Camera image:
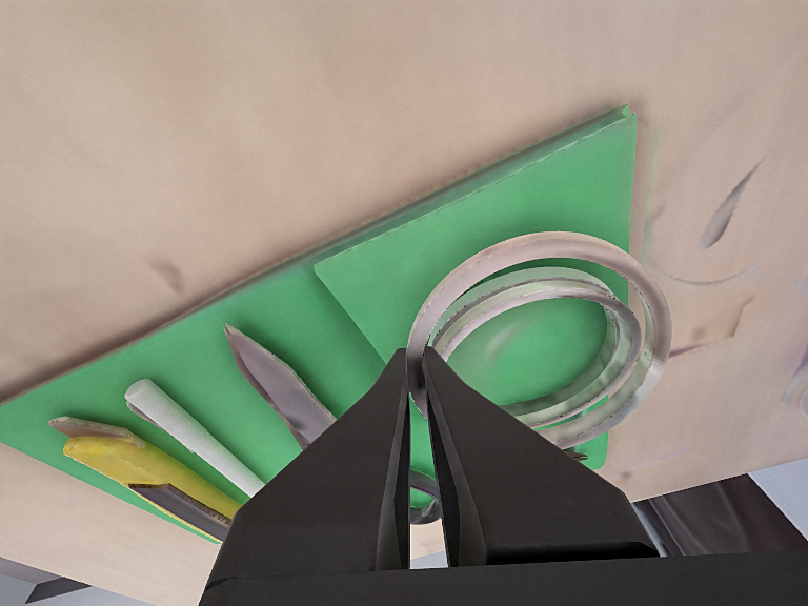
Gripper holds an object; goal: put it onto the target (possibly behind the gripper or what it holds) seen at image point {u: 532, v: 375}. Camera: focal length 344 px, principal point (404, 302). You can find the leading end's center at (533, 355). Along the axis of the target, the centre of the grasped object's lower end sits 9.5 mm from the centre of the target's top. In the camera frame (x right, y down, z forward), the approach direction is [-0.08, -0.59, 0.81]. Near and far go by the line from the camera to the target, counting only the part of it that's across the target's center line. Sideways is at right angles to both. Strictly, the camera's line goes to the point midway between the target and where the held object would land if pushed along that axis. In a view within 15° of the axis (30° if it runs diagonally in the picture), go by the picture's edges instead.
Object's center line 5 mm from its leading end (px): (538, 364)
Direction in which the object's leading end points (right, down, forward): [-0.03, -0.46, 0.89]

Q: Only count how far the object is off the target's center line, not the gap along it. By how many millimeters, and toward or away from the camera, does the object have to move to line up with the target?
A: 22.7 mm away from the camera.

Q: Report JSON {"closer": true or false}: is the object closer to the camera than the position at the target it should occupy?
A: {"closer": true}

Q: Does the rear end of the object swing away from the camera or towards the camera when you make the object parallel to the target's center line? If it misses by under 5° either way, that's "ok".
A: Away
